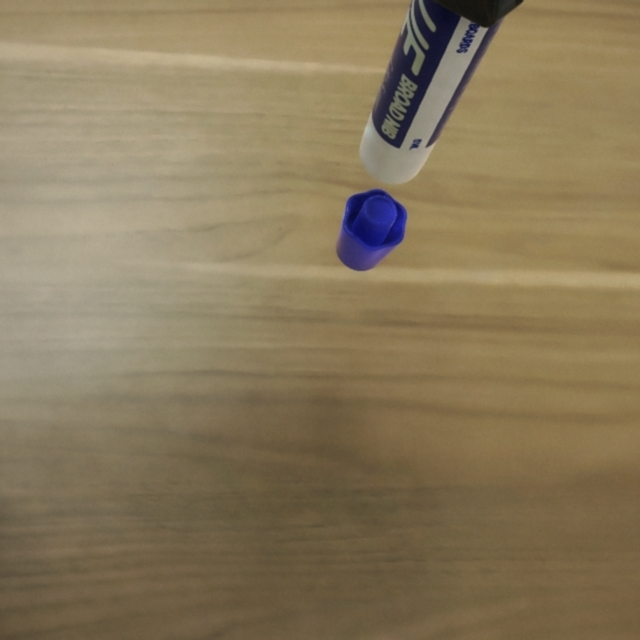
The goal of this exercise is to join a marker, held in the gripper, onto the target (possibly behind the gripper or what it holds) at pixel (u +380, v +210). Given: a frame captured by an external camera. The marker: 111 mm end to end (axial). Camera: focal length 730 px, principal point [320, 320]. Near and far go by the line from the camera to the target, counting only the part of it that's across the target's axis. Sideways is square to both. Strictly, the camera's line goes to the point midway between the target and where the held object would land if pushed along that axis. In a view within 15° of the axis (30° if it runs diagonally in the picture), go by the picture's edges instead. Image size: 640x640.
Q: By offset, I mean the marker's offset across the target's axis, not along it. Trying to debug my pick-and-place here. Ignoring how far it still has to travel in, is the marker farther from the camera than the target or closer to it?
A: Farther
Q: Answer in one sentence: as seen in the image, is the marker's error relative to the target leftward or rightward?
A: Its error is leftward.
